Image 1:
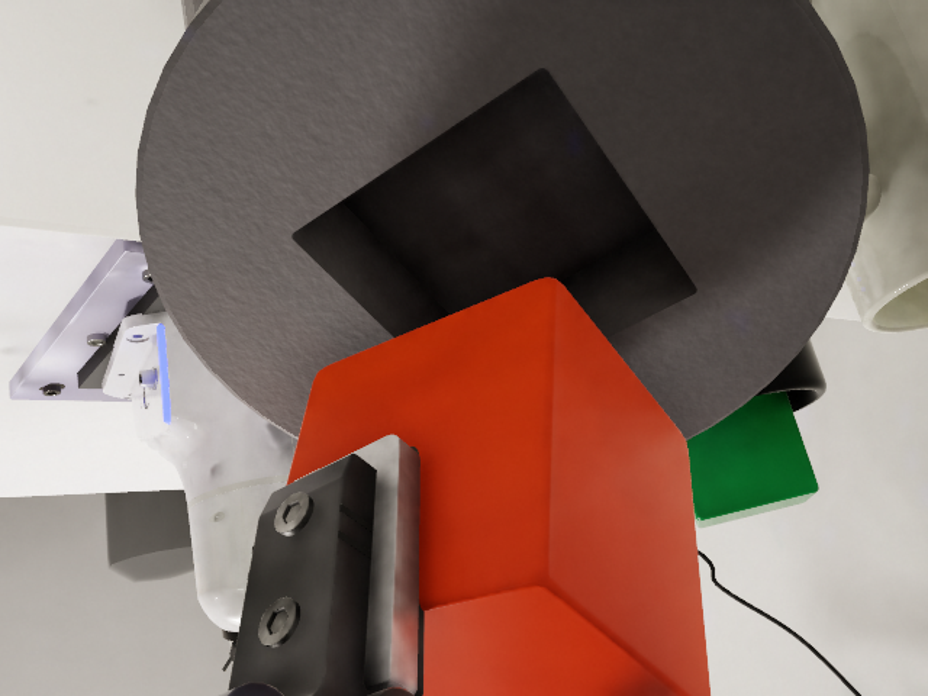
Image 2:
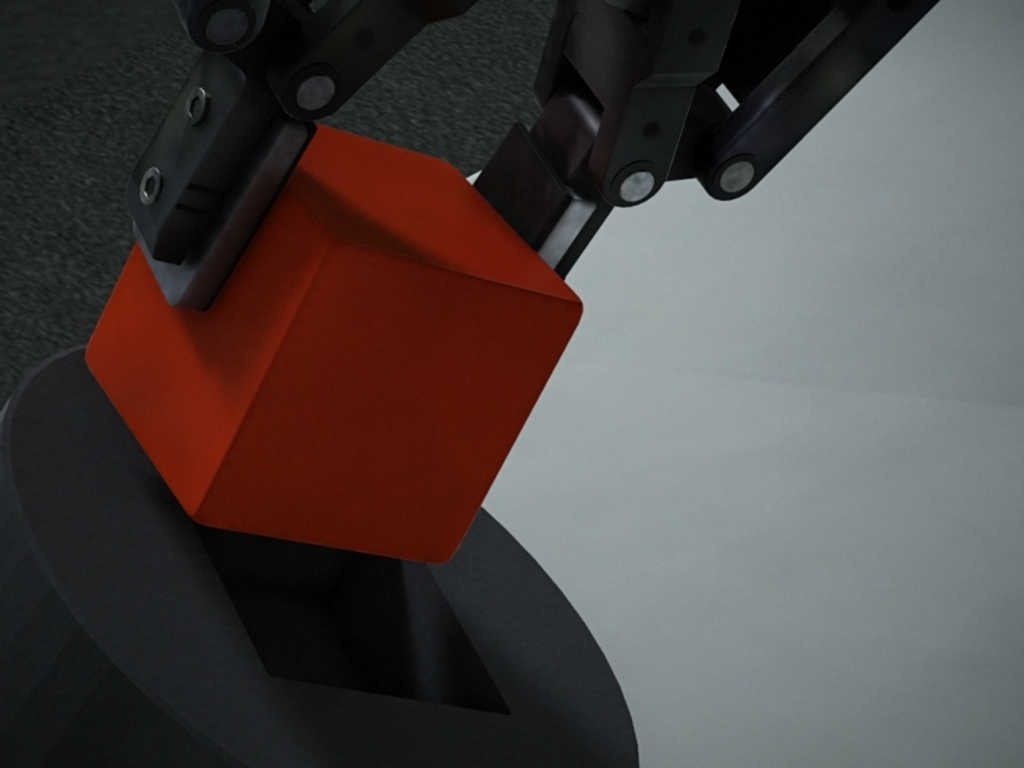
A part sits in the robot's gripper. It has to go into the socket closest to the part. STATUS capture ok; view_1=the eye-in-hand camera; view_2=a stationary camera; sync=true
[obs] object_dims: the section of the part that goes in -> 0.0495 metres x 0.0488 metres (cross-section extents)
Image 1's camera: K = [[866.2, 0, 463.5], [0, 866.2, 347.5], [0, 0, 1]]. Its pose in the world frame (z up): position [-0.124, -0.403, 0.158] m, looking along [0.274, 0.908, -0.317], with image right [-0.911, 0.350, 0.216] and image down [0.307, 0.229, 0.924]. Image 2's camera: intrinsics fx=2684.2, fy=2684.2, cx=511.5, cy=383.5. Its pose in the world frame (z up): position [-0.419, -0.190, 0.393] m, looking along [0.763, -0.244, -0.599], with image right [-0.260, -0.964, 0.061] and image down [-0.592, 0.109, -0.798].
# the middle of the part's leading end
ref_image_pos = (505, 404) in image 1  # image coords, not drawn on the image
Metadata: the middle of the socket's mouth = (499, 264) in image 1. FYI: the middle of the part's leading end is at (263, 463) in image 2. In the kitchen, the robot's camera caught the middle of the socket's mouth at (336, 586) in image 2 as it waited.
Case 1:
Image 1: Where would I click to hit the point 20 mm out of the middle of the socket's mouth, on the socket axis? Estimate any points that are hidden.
(503, 340)
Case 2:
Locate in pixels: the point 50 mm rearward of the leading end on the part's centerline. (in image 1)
(486, 684)
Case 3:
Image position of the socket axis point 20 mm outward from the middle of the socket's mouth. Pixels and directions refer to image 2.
(401, 498)
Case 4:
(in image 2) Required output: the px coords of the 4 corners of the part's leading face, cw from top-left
(79, 358), (324, 408), (449, 569), (192, 526)
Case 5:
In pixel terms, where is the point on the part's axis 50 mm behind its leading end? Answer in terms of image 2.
(398, 199)
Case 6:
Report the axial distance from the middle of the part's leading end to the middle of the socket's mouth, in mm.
12.6 mm
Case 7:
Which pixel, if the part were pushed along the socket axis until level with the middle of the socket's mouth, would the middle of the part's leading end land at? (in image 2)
(223, 519)
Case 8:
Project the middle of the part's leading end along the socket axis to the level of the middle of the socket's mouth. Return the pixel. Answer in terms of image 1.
(502, 357)
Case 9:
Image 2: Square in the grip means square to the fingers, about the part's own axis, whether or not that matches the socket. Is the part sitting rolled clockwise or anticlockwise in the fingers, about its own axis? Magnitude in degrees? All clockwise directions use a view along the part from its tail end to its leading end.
0°
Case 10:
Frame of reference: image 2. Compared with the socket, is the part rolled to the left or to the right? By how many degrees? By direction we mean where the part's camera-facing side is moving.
Left, 2°
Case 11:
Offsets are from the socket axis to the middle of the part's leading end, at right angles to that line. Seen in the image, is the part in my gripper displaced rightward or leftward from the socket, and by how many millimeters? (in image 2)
Leftward, 21.5 mm
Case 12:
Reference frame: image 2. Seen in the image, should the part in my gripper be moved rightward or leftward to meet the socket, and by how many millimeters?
Rightward, 21.5 mm
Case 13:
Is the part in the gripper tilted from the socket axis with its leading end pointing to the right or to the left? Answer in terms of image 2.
Right
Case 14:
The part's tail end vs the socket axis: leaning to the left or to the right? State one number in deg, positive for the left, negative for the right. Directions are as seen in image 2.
8
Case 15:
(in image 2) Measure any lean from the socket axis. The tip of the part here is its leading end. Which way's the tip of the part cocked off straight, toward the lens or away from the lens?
Toward
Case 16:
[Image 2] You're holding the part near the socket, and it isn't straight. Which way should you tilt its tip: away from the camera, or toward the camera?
away
